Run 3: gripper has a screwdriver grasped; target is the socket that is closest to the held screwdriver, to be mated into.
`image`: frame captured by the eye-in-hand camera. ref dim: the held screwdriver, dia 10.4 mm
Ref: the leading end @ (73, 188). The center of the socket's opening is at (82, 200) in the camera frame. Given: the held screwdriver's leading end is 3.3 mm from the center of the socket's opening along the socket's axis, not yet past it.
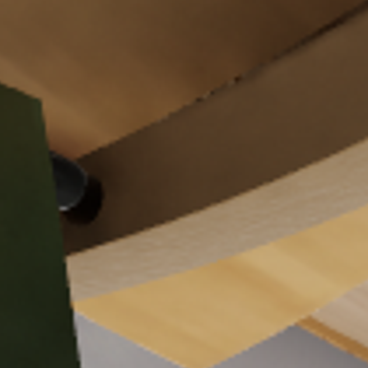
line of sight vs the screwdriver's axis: 49°
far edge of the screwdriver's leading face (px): (58, 185)
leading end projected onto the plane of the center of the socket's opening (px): (83, 191)
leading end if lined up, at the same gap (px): (71, 197)
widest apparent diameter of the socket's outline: 54 px
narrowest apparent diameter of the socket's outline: 39 px
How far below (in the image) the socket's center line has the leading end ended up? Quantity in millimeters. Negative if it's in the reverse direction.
-1.7
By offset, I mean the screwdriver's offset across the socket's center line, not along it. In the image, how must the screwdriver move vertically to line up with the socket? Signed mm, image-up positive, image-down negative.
-1.7 mm
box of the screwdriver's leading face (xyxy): [56, 167, 90, 210]
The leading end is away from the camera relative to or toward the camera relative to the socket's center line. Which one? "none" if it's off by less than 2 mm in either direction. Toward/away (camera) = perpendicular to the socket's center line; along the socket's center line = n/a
none
